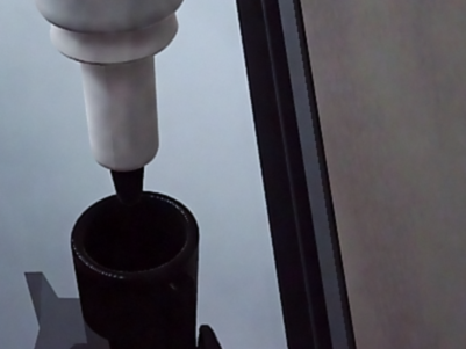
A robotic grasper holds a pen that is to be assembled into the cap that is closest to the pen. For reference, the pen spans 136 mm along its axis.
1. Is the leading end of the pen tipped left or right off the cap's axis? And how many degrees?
right, 1 deg
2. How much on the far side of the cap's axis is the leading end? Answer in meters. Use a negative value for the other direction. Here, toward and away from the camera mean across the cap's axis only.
0.0029
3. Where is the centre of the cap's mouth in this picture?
[134, 231]
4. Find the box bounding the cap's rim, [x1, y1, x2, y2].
[81, 196, 187, 270]
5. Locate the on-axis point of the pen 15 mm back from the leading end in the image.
[120, 94]
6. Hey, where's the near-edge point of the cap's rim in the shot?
[137, 270]
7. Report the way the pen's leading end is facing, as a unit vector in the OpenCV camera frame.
[0.03, 0.86, 0.51]
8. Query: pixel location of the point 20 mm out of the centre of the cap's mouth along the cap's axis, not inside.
[126, 81]
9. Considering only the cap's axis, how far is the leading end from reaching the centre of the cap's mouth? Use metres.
0.0016 m
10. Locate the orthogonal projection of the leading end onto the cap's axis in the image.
[134, 220]
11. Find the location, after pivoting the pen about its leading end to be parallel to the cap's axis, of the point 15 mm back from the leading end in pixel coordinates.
[124, 93]
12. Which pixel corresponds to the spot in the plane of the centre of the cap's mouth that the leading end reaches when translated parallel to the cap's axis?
[131, 214]
